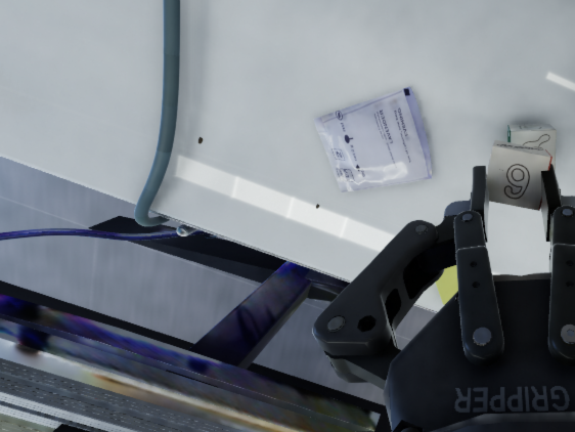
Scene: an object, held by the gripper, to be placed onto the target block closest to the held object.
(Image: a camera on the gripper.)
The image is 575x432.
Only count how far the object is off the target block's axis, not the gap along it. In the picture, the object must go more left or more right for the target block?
More right
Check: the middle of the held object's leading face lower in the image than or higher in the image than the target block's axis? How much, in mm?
lower, 2.1 mm
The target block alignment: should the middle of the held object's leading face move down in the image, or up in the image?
up
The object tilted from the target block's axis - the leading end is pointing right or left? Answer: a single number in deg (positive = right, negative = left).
+1
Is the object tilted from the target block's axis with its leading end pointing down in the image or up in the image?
down
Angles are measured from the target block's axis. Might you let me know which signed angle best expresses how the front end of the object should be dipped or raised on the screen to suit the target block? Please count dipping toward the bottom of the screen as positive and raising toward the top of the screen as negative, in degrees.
-6°
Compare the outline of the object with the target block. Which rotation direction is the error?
Clockwise
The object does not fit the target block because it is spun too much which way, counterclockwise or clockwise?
clockwise
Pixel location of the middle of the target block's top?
[532, 152]
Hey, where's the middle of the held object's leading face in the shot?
[515, 168]
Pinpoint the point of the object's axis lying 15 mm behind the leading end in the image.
[516, 173]
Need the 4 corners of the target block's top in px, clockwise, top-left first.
[509, 130], [556, 129], [555, 172], [509, 173]
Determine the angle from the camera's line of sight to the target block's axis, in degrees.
14°
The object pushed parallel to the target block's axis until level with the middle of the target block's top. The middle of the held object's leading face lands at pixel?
[512, 155]
